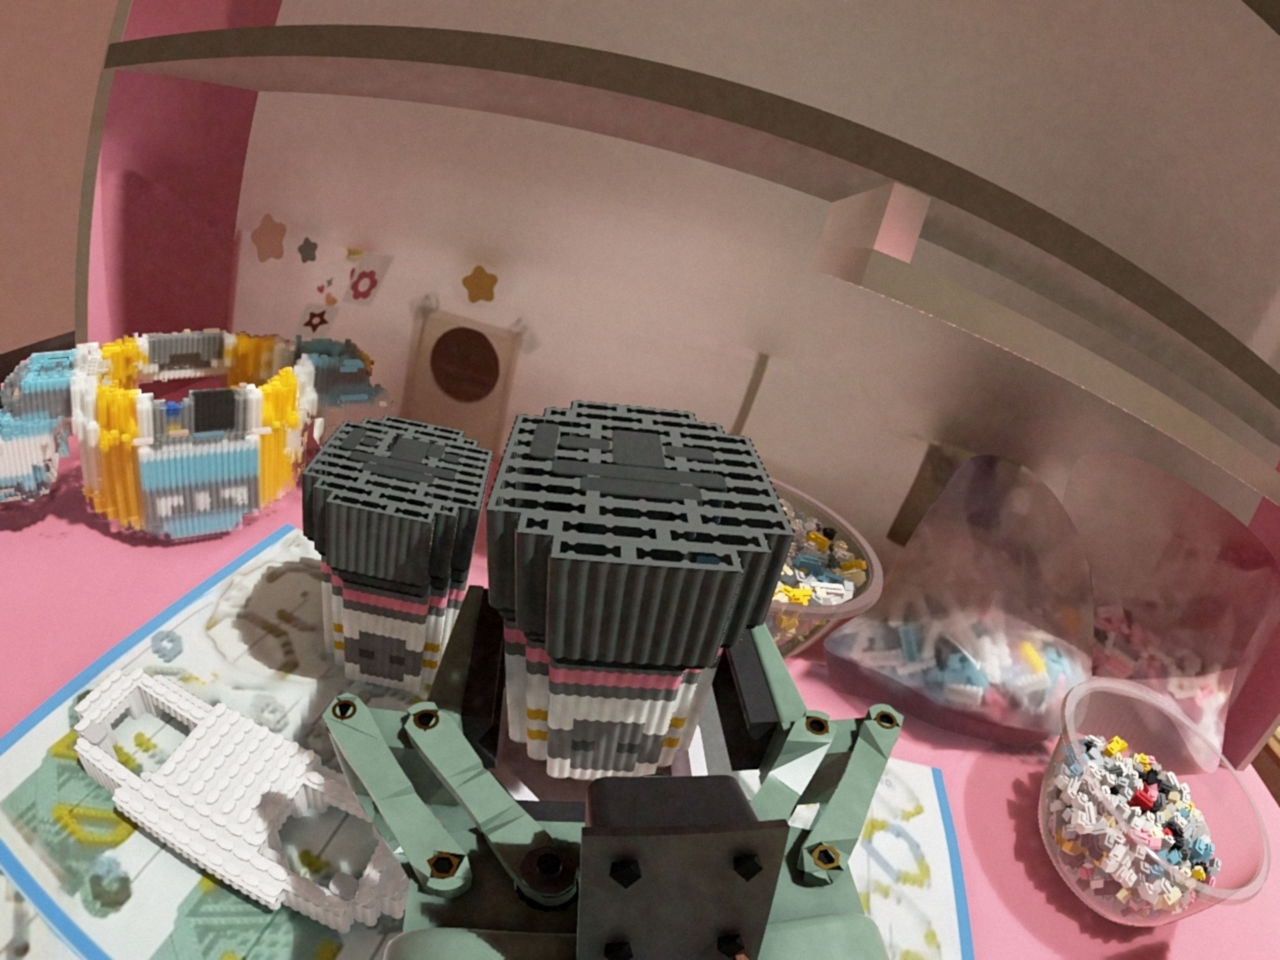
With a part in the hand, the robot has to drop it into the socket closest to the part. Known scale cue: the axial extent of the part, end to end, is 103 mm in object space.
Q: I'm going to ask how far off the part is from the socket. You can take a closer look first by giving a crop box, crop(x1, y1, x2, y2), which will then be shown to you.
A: crop(400, 400, 930, 930)
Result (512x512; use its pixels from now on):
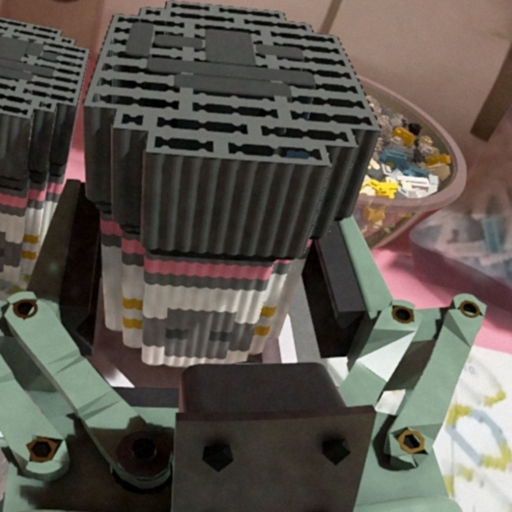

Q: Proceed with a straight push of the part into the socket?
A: No. Tilt the part's rear end 8 degrees to the right and 5 degrees further from the camera, pivoting on its bottom. Shift the part 3.0 mm to the right and 5.3 mm nearer to the camera. Then push it straight in.
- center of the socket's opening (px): (193, 333)
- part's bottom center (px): (193, 309)
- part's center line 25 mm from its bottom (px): (199, 262)
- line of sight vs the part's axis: 39 degrees
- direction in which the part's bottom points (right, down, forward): [-0.13, 0.88, 0.47]
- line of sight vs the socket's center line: 42 degrees
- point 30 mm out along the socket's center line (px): (214, 277)
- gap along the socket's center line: 6.6 mm
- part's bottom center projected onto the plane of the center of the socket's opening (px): (188, 321)
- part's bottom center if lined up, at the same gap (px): (197, 322)
